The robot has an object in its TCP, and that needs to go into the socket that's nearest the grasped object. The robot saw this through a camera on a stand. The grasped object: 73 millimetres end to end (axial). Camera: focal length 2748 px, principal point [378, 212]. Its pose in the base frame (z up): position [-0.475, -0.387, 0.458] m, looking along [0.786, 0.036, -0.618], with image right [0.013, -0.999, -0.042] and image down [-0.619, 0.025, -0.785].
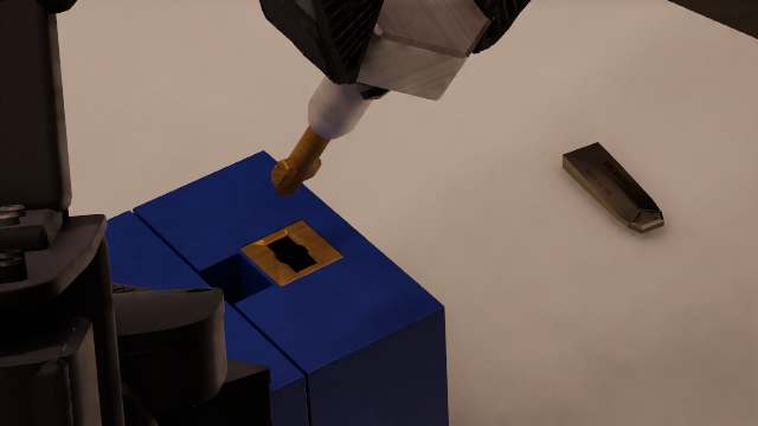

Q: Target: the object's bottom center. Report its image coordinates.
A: [281, 191]
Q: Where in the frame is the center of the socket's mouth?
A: [291, 252]
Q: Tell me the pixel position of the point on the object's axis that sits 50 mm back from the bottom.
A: [371, 53]
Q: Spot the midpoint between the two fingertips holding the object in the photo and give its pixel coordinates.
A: [393, 35]
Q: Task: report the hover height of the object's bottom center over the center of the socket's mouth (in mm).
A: 14.1 mm
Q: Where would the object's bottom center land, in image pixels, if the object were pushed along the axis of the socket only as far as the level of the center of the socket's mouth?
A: [285, 238]
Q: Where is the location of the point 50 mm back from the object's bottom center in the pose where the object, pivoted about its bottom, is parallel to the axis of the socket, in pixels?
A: [267, 13]
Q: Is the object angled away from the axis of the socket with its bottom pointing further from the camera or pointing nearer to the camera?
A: further
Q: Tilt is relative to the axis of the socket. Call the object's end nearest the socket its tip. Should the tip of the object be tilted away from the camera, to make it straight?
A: No
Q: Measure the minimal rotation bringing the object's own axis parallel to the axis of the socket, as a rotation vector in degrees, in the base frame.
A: [-28, 9, 0]
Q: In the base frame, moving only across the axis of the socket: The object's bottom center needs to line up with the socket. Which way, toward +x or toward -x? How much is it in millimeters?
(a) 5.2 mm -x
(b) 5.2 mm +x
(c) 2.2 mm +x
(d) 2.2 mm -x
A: a
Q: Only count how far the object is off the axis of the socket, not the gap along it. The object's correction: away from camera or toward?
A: Toward the camera.
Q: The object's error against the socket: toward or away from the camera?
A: Away
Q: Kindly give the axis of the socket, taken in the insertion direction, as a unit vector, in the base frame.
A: [0.00, 0.00, -1.00]
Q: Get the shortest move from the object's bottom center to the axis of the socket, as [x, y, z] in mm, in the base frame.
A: [-5.2, -1.7, 0.0]
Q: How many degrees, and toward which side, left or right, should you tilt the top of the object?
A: 26 degrees, left
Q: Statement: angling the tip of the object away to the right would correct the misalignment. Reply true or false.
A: true
